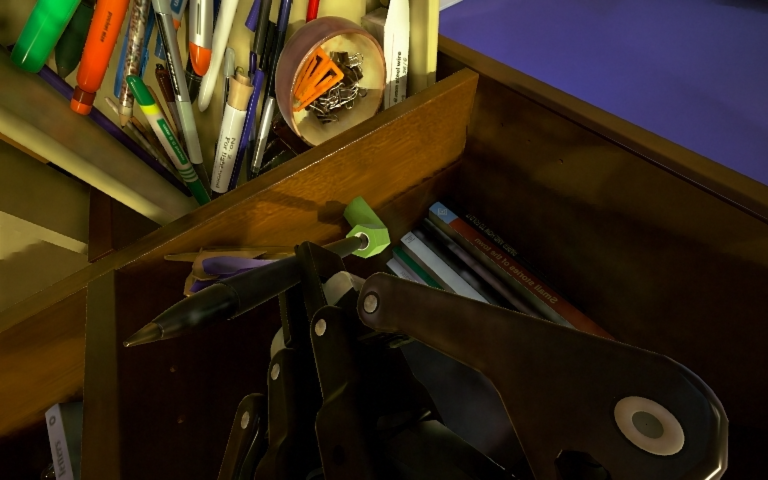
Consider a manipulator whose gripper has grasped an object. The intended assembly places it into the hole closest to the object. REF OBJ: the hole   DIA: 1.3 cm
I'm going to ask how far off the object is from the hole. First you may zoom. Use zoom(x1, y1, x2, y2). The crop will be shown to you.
zoom(300, 180, 400, 280)
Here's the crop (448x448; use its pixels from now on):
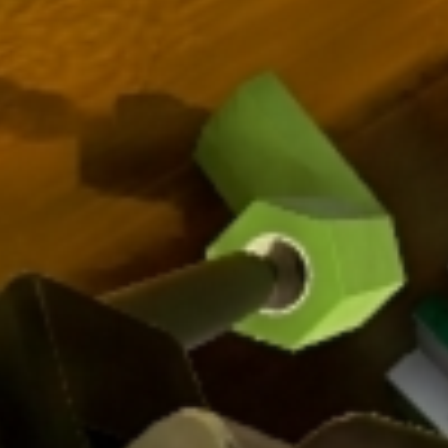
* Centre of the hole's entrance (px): [273, 274]
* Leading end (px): [263, 273]
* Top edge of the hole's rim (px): [266, 238]
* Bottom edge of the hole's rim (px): [279, 310]
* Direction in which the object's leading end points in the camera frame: [0.21, -0.13, 0.97]
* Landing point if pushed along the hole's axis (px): [281, 270]

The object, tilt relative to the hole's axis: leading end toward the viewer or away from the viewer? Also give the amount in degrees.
3° away
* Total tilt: 6°
